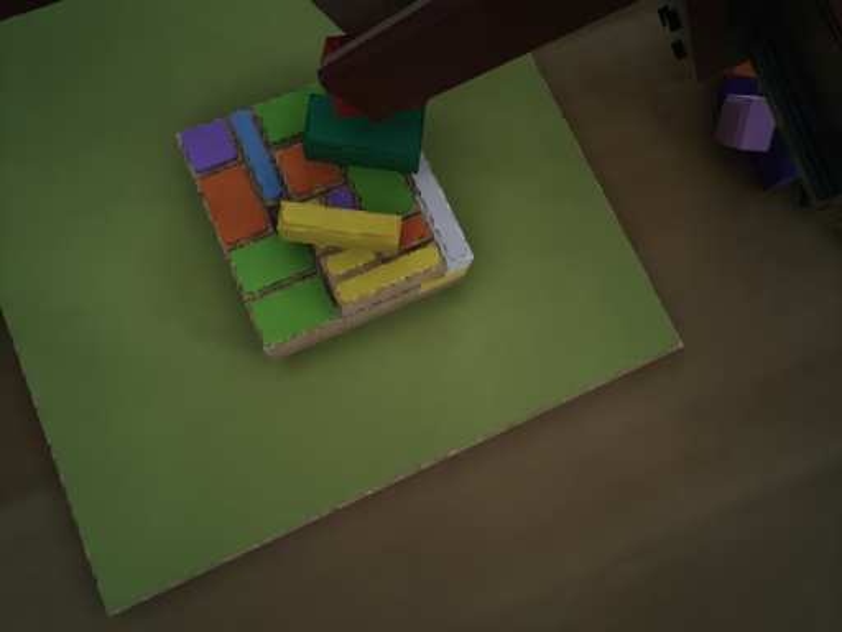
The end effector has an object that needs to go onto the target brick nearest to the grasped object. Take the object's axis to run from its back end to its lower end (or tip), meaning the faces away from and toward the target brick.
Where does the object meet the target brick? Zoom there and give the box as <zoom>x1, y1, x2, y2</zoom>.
<zoom>230, 0, 460, 230</zoom>
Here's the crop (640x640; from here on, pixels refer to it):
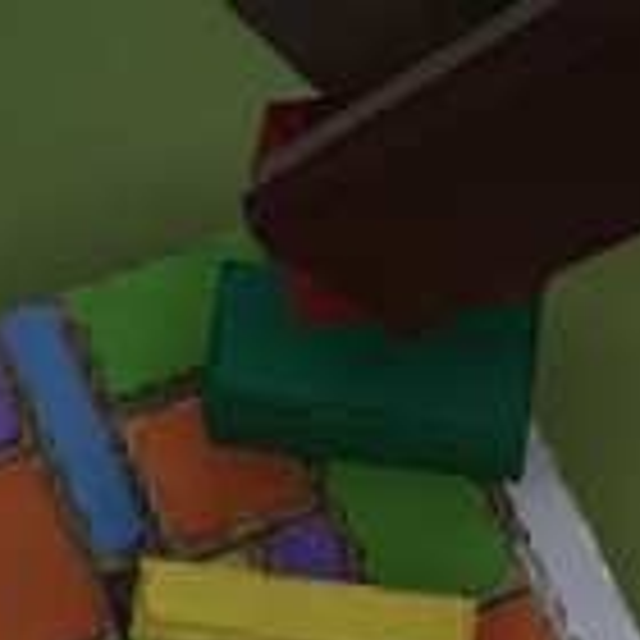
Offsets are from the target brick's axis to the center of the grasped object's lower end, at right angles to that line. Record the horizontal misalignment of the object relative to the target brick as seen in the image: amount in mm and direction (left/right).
2 mm right
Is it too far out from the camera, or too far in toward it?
Too far out from the camera, 5 mm.
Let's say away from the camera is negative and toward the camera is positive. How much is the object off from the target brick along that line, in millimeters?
-5 mm
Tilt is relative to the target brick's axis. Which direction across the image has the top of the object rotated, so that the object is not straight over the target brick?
Right
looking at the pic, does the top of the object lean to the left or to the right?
right
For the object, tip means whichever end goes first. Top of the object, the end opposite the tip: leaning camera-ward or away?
Away
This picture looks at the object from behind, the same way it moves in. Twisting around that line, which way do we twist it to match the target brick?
Clockwise.
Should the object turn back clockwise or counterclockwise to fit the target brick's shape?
clockwise
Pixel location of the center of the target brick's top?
(373, 342)
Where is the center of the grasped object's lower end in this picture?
(397, 237)
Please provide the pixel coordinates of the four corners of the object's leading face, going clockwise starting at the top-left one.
(248, 173), (488, 154), (539, 300), (298, 327)
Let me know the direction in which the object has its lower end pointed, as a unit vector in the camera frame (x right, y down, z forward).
[-0.32, 0.28, 0.91]
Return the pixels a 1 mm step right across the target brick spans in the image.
10.4
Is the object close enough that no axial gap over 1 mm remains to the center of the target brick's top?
No
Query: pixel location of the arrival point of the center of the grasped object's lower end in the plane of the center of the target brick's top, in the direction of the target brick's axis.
(397, 293)
